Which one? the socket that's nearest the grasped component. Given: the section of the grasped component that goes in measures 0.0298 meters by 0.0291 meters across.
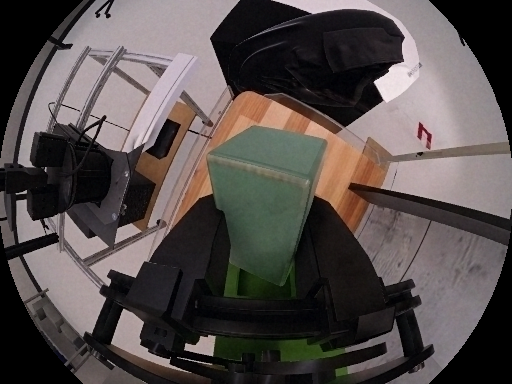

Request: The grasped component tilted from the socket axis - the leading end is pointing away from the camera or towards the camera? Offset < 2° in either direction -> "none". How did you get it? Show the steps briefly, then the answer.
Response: Leading end at (267, 254)
50 mm back along its center line: (272, 174)
If it were straight, that would be at (275, 171)
The difference has a component of 3.5 px towards the camera
At about 1.48 px/mm, that's 3.5 / 1.48 = 2.4 mm
Its rear end leans asin(2.4 / 50) = 3° that way, so its leading end points away from the camera
Answer: Away
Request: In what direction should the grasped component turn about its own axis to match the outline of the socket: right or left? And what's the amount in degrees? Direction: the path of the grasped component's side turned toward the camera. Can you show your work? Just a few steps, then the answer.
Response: Across its leading end, its midline runs from (242, 243) to (293, 264)
Matched to the socket, that would run from (239, 253) to (294, 254)
So it's rolled about 25° left
Answer: Right, 25°
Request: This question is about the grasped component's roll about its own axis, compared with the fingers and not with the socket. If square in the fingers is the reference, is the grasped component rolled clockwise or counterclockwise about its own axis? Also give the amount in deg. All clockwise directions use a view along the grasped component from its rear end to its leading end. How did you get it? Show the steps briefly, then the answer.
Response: Across its leading end, its midline runs from (242, 243) to (293, 264)
Square in the fingers, that would run from (239, 253) to (294, 254)
So it's rolled about 25° clockwise
Answer: Clockwise, 25°
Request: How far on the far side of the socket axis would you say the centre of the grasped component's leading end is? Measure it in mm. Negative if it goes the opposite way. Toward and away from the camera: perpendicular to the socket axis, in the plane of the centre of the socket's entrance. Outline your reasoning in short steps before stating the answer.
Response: Leading end at (267, 254), socket at (265, 271)
Gap along the axis ≈ 19.4 mm
Pushed straight in, it lands at (265, 271)
Its miss has a component of 0.3 px away from the camera
Scale that way ≈ 1.39 px/mm
Offset = 0.3 / 1.39 = 0.2 mm
Answer: 0.2
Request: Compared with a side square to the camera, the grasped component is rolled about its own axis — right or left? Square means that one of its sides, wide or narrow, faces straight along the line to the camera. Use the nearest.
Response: Left
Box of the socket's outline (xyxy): [234, 248, 295, 296]
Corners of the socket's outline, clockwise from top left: (240, 248), (291, 250), (295, 296), (234, 295)
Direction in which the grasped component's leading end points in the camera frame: [0.01, 0.78, 0.63]
